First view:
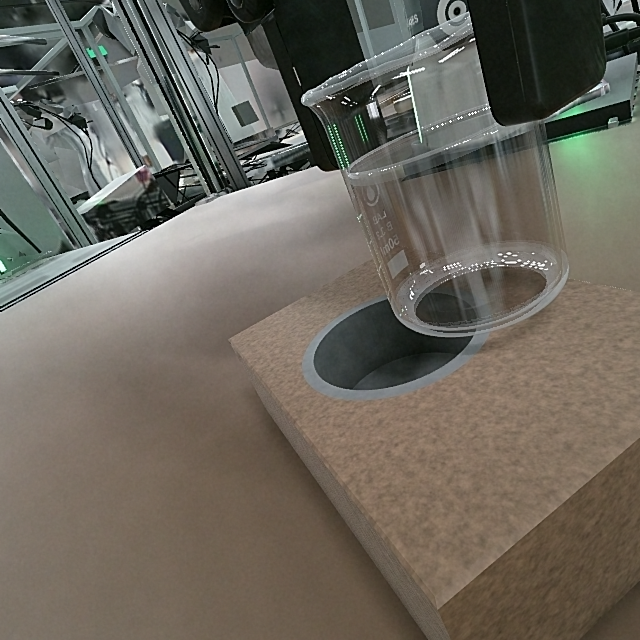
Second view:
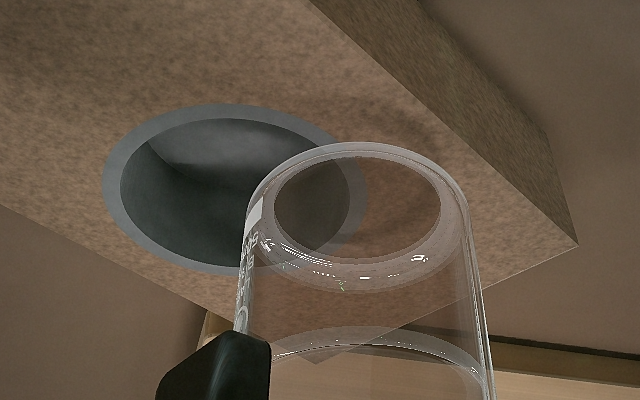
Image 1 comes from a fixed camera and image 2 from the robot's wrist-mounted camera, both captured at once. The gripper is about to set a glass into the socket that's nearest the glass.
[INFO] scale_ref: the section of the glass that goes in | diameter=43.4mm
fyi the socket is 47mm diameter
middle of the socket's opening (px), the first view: [390, 335]
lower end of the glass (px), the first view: [477, 297]
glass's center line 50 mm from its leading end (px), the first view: [422, 99]
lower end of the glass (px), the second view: [357, 208]
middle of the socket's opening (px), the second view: [236, 201]
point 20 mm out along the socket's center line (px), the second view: [229, 282]
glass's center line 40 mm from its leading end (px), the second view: [359, 394]
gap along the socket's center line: 4.9 mm
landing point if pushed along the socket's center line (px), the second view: [356, 190]
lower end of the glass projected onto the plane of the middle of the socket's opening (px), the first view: [481, 313]

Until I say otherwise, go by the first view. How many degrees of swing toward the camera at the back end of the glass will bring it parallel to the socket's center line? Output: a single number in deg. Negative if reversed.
1

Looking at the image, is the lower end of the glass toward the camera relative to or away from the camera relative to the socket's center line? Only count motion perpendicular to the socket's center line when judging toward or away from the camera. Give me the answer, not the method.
toward
